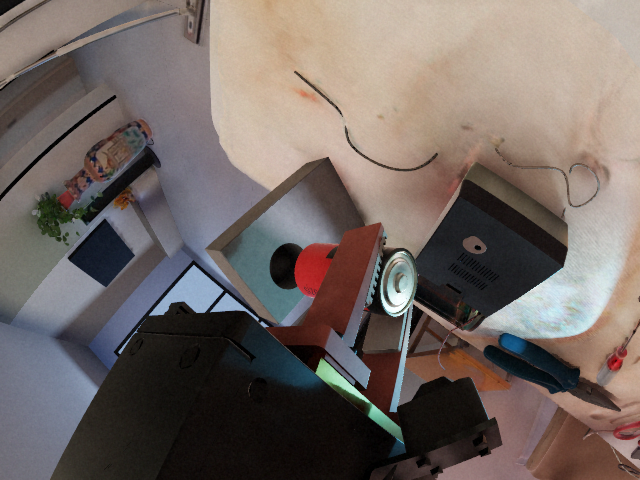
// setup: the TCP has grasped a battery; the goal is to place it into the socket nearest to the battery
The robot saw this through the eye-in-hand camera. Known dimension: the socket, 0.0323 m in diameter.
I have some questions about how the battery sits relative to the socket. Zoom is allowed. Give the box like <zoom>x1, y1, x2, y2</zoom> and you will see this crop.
<zoom>210, 110, 470, 370</zoom>
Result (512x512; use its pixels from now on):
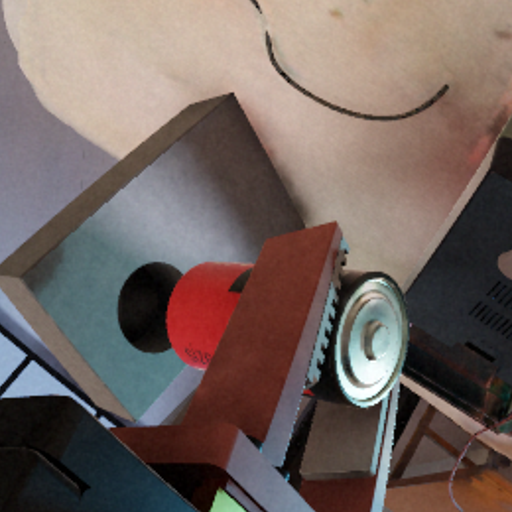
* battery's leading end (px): x=209, y=315
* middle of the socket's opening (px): x=156, y=307
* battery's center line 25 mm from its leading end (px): x=271, y=325
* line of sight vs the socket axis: 34.7°
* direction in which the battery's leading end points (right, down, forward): [-0.66, -0.03, 0.75]
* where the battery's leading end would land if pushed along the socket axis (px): x=134, y=304
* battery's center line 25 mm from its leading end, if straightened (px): x=270, y=324
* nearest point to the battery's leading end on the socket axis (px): x=232, y=319
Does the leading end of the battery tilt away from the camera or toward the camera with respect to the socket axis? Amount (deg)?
toward, 1.3°
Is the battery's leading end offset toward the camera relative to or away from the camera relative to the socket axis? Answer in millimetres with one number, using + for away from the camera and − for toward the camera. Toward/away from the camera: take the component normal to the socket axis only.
-9.3
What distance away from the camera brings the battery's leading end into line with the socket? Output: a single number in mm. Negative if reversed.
9.3
